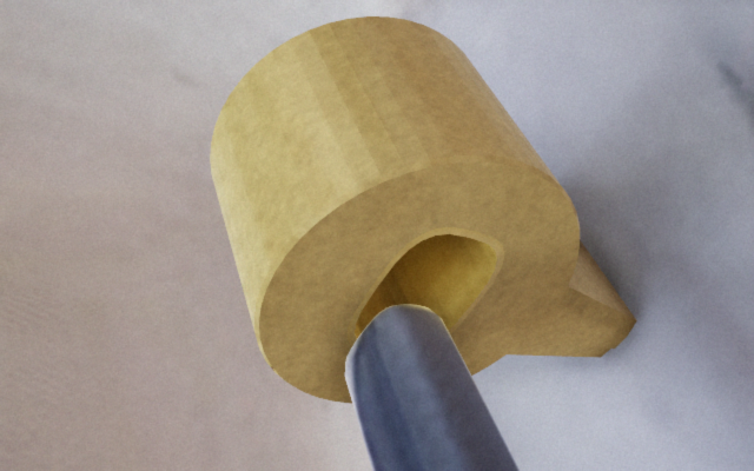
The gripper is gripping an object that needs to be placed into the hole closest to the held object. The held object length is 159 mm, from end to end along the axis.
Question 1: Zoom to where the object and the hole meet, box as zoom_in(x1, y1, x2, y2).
zoom_in(220, 111, 580, 471)
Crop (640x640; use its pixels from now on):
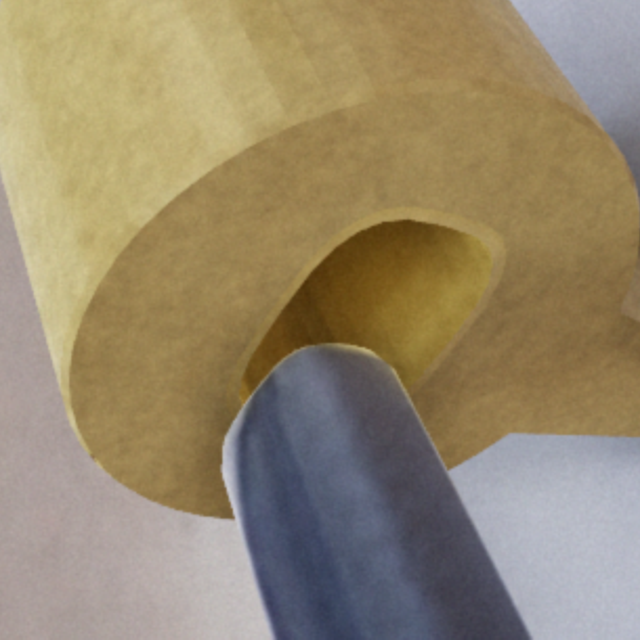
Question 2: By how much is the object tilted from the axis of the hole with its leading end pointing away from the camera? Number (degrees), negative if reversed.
-4
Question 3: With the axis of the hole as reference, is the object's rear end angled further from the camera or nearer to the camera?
Further
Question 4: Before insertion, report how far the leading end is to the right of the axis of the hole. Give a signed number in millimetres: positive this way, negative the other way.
-5
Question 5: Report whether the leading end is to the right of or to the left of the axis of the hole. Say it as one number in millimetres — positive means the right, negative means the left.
-5
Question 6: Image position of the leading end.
(290, 381)
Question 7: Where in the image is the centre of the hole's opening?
(365, 331)
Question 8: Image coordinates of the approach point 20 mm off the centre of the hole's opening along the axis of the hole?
(497, 606)
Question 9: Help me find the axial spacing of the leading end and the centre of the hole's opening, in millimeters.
1 mm
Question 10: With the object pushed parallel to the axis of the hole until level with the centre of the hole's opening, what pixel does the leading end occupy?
(283, 364)
